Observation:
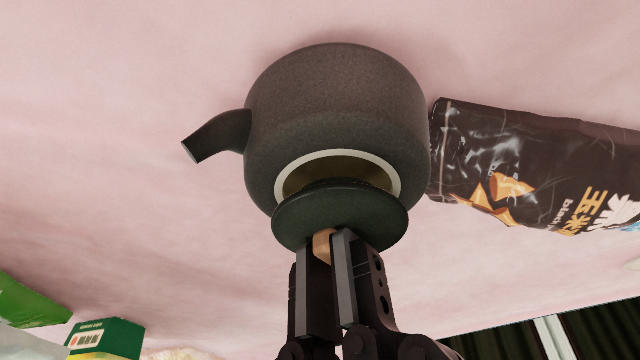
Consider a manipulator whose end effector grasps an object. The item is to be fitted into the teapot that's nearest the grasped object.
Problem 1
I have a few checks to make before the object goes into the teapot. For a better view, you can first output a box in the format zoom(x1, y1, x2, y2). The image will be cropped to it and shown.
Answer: zoom(230, 80, 460, 310)
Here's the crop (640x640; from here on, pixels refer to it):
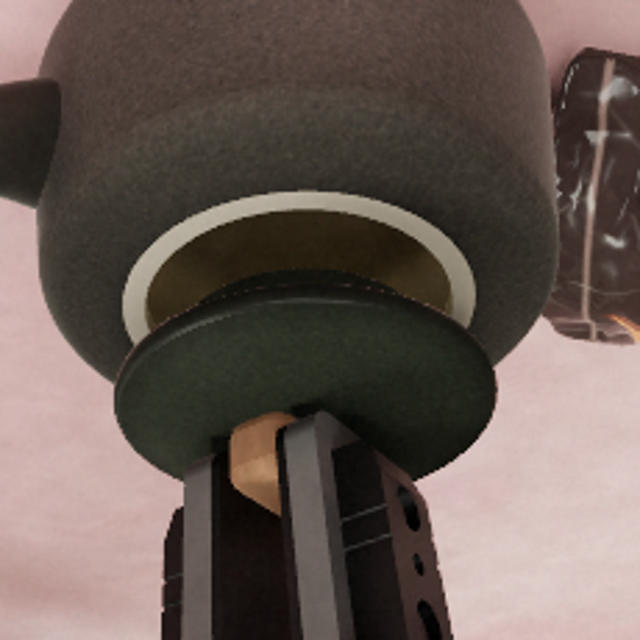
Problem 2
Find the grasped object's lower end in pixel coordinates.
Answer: (301, 348)
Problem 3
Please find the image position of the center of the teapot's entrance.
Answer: (298, 317)
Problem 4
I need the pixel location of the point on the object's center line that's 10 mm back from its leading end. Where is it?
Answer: (303, 399)
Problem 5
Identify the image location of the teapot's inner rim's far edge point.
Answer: (302, 400)
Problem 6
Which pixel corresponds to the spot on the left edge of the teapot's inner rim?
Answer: (145, 324)
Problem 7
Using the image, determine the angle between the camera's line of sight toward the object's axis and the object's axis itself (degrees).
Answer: 54°
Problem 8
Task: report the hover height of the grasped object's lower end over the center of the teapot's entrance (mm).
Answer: 3.6 mm
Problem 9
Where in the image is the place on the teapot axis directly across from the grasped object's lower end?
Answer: (299, 334)
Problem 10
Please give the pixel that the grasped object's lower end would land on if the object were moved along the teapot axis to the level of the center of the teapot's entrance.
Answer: (300, 331)
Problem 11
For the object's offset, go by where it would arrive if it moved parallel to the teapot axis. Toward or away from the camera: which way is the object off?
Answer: Away from the camera
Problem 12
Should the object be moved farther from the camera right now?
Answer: No
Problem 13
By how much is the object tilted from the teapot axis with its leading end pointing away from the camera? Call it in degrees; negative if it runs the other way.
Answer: 0
